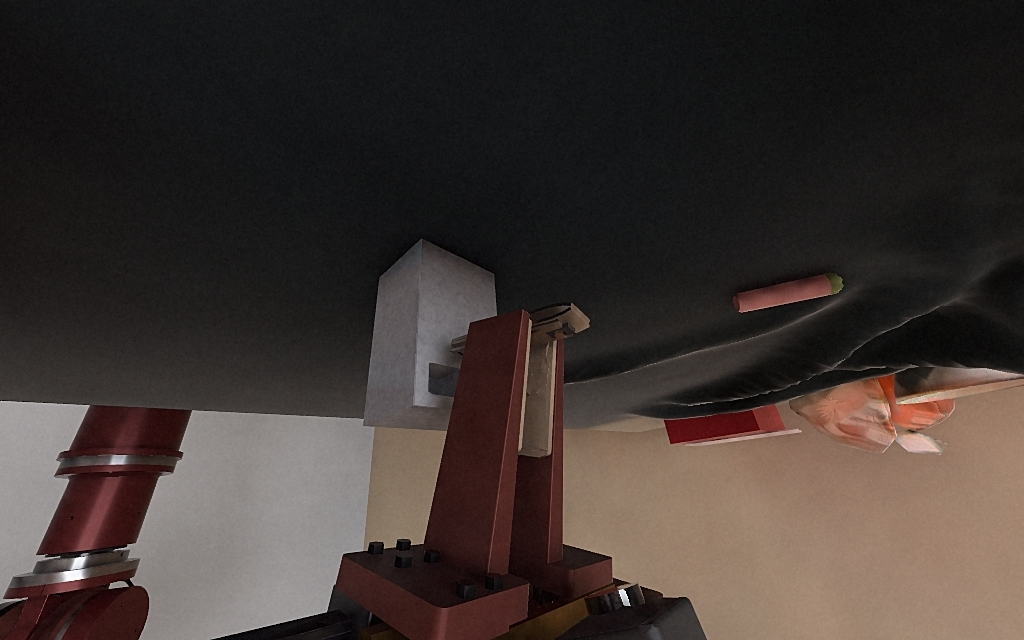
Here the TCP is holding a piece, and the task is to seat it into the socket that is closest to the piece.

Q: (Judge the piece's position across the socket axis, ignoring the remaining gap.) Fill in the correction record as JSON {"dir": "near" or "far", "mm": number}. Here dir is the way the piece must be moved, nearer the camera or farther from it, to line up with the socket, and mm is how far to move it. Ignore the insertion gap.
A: {"dir": "near", "mm": 8.6}

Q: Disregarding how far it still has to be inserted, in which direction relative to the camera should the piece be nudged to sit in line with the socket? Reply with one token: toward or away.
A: toward

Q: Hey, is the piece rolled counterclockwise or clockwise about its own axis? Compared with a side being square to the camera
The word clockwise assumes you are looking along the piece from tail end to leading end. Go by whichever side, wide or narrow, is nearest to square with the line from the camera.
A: clockwise

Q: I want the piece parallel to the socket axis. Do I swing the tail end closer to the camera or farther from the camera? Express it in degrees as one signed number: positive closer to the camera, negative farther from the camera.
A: 1

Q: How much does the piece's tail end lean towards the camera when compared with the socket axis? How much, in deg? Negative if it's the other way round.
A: -1

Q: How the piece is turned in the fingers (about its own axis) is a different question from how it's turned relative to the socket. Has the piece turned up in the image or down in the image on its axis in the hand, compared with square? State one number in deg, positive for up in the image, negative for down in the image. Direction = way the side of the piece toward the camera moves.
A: 6

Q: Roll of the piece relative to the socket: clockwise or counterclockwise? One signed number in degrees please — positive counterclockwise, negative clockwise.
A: -10

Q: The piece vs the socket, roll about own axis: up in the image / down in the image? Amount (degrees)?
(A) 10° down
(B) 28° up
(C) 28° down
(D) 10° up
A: D

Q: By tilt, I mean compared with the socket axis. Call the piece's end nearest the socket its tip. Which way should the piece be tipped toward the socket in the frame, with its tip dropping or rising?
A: dropping

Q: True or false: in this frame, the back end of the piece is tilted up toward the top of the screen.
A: False

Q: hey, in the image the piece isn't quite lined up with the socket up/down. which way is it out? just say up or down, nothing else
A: up

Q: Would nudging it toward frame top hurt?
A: Yes
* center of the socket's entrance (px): (445, 380)
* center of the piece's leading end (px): (458, 350)
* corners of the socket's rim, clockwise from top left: (428, 362), (461, 368), (461, 398), (427, 393)
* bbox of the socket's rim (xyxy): [427, 362, 461, 398]
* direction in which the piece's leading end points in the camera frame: [-0.77, 0.23, 0.59]
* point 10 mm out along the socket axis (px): (461, 373)
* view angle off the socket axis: 39°
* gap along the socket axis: 4.5 mm
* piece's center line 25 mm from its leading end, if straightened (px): (502, 328)
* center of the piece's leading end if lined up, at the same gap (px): (452, 377)
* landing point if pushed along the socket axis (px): (452, 353)
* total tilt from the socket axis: 9°
